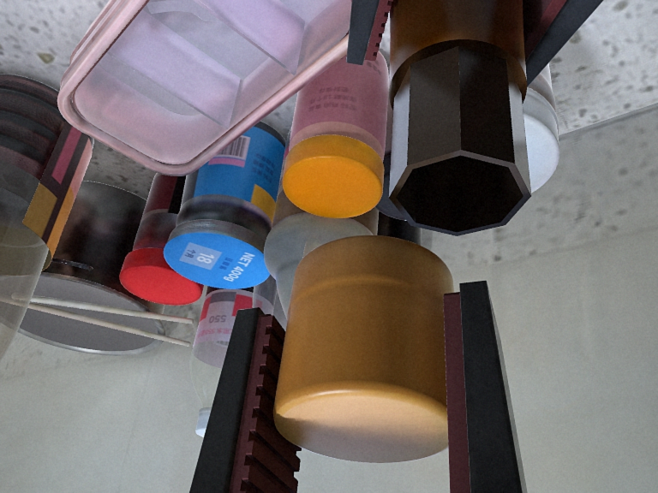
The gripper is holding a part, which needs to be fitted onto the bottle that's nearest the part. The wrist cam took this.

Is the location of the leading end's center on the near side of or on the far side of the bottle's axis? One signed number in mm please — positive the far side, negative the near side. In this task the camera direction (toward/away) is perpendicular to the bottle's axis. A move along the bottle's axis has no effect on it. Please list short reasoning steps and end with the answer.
Leading end at (373, 283), bottle at (458, 197)
Gap along the axis ≈ 14.9 mm
Pushed straight on, it lands at (376, 224)
Its miss has a component of 28.7 px to the far side
Scale that way ≈ 2.76 px/mm
Offset = 28.7 / 2.76 = 10.4 mm
Answer: 10.4

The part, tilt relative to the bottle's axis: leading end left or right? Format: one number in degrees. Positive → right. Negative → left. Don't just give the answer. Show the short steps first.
Leading end at (373, 283)
30 mm back along its center line: (366, 420)
If it were straight, that would be at (363, 426)
The difference has a component of 3.7 px right
At about 5.51 px/mm, that's 3.7 / 5.51 = 0.7 mm
Its rear end leans asin(0.7 / 30) = 1° that way, so its leading end points left
Answer: -1

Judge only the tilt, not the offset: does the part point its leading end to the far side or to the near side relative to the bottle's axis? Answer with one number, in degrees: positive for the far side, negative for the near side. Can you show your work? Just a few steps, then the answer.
If it were straight, the part would be seen about 61° from end-on
It's seen about 55° from end-on
Its rear end leans 61 - 55 = 6° to the near side, so its leading end points to the far side
Answer: 6

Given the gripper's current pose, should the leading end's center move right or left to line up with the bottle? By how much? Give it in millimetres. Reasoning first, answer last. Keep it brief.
Leading end at (373, 283), bottle at (458, 197)
Gap along the axis ≈ 14.9 mm
Pushed straight on, it lands at (376, 224)
Its miss has a component of 80.9 px left
Scale that way ≈ 4.75 px/mm
Offset = 80.9 / 4.75 = 17.0 mm
Answer: 17.0 mm right

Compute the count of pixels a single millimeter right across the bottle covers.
5.0

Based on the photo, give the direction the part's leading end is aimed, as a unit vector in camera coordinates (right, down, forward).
[0.08, -0.79, 0.61]
